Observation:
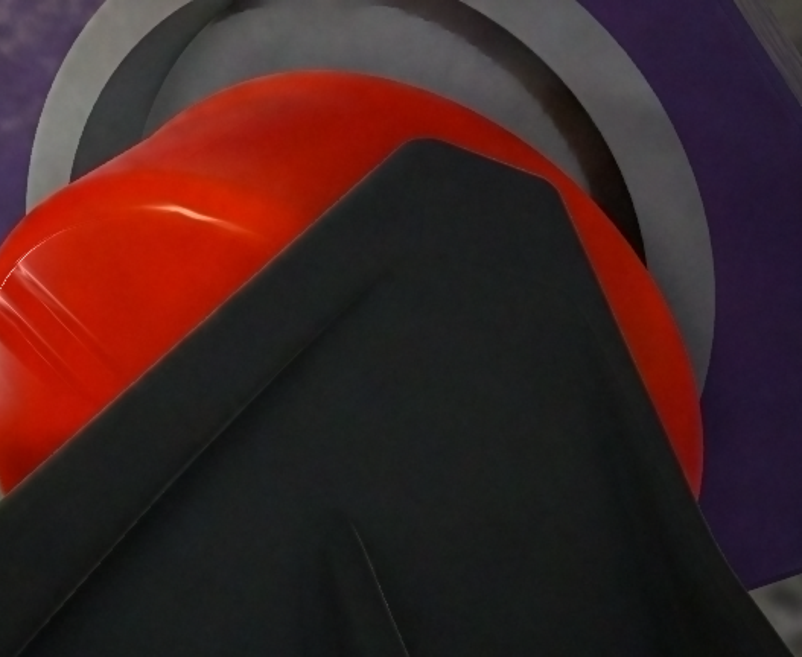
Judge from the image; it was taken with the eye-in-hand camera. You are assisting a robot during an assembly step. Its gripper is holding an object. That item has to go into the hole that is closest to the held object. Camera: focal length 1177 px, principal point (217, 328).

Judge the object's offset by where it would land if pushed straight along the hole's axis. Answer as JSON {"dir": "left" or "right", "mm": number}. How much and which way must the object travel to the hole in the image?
{"dir": "left", "mm": 7}
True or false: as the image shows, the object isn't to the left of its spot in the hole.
True
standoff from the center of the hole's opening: 6 mm
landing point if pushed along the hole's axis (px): (392, 359)
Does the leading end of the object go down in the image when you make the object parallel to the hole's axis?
yes
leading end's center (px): (368, 384)
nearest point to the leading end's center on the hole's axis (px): (294, 311)
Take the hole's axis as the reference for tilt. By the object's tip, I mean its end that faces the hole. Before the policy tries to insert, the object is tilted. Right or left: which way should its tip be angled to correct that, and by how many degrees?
Left, 8 degrees
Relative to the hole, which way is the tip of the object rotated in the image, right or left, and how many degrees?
Right, 8 degrees
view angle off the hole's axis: 29°
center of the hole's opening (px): (322, 289)
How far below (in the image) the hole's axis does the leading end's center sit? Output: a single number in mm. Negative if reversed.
6
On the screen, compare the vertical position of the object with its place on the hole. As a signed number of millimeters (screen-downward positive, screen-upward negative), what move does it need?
-6 mm
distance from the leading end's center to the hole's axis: 9 mm
